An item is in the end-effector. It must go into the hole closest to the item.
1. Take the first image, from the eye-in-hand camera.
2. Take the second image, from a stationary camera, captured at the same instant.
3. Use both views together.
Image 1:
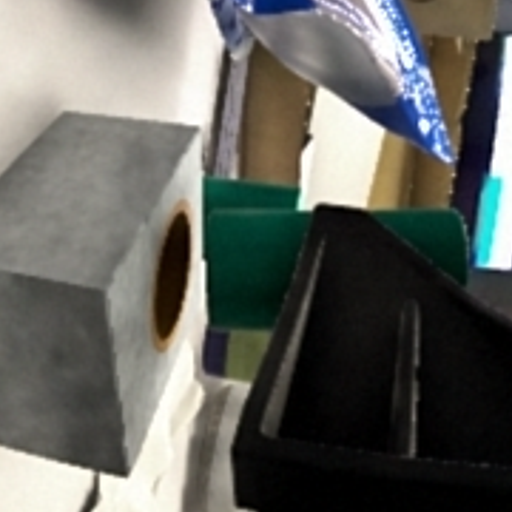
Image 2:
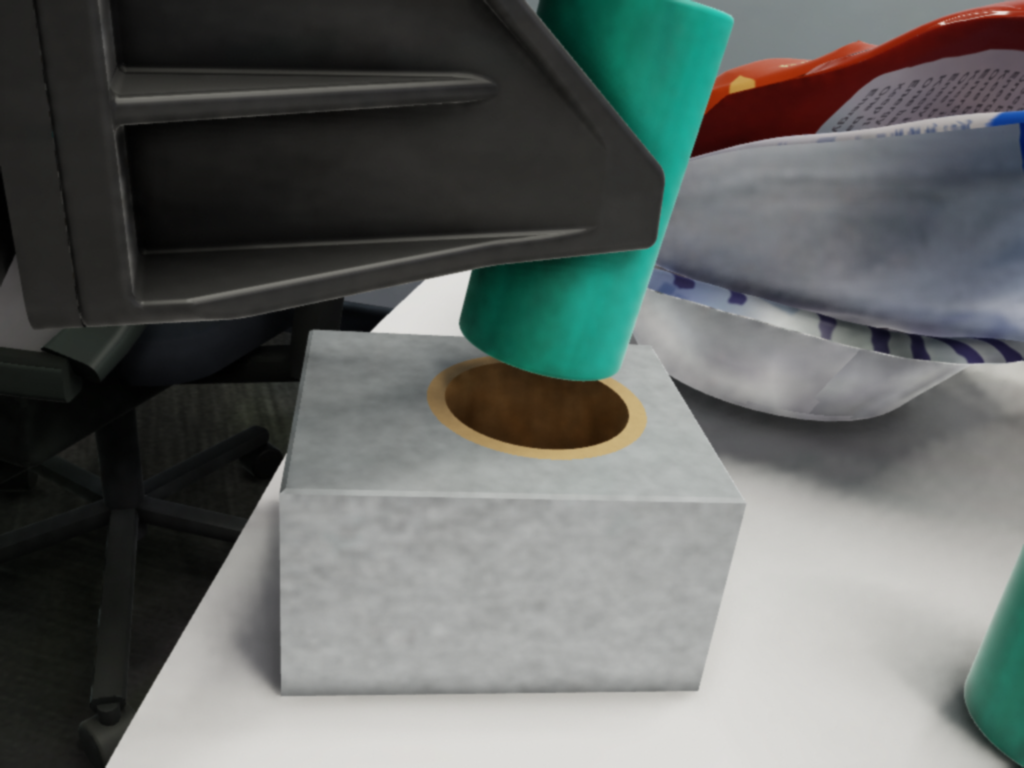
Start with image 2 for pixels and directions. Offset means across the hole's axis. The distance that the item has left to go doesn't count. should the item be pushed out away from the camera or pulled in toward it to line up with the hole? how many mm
pulled in toward the camera, 4 mm
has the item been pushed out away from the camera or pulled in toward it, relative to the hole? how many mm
pushed out away from the camera, 4 mm
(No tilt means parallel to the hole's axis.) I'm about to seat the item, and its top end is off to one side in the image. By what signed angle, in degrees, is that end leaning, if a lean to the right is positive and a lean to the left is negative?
8°
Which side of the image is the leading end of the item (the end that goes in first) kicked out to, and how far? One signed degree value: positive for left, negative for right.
8°
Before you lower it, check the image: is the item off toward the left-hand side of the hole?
Yes
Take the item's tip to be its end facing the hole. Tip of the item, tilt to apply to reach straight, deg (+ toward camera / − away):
-5°
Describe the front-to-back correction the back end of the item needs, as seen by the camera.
Leaning toward the camera
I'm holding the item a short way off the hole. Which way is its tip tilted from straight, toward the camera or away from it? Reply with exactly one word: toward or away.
toward
